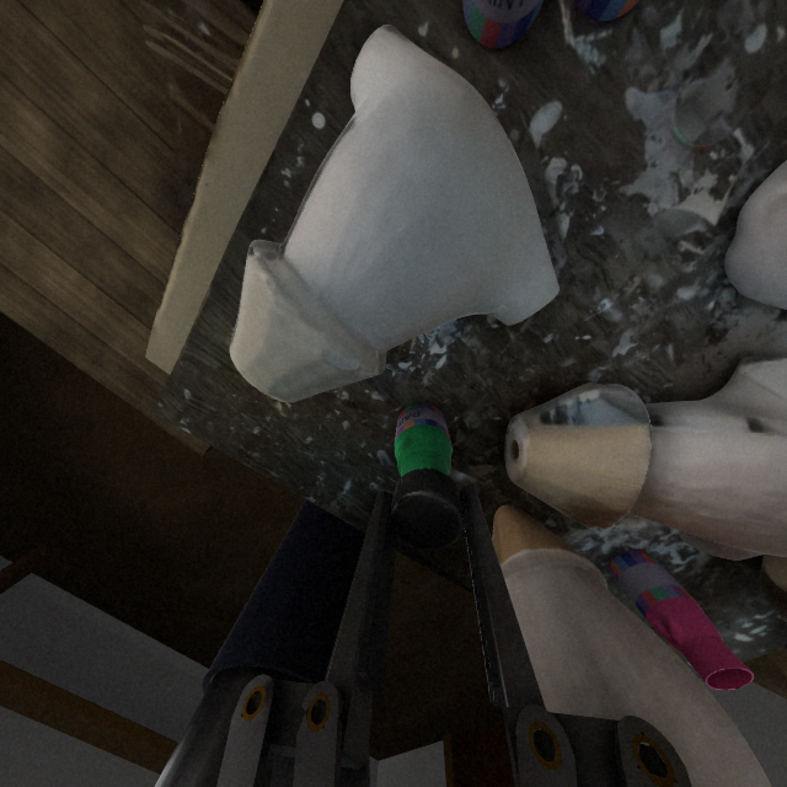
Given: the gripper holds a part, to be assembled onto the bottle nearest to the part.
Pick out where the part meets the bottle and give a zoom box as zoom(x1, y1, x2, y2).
zoom(370, 400, 500, 530)
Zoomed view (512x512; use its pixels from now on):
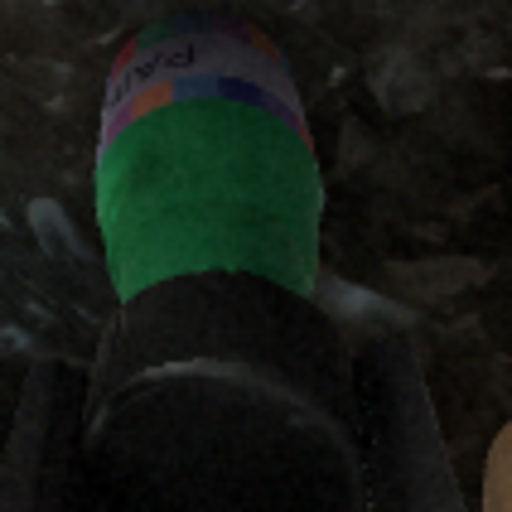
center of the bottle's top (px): (218, 353)
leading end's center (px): (224, 379)
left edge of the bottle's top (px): (116, 356)
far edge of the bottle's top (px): (224, 433)
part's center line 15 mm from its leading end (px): (220, 469)
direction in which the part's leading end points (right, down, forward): [0.17, -0.32, 0.93]
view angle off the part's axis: 42°
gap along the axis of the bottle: 2.6 mm
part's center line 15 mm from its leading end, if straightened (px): (231, 471)
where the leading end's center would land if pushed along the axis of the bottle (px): (223, 365)
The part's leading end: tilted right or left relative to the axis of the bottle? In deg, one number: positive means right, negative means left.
5
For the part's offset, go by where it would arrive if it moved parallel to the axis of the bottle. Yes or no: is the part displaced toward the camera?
No
